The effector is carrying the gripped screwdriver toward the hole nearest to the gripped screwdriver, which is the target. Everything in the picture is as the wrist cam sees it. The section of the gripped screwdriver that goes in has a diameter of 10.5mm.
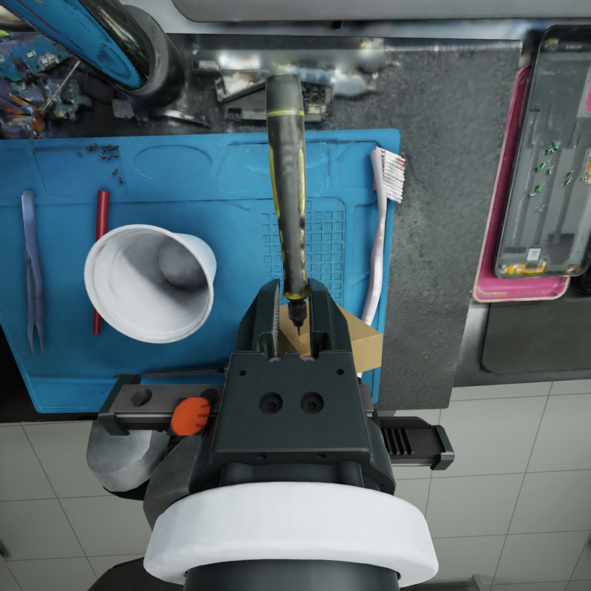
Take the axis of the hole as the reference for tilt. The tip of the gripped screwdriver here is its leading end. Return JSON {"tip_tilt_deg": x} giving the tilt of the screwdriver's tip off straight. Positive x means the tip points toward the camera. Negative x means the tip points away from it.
{"tip_tilt_deg": -6}
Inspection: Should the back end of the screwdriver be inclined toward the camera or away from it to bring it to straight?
The back end should be inclined 6° away from the camera.
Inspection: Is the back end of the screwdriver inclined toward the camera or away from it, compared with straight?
The back end is inclined 6° toward the camera.
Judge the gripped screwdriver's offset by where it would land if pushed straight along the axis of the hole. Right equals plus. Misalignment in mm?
-7.7 mm
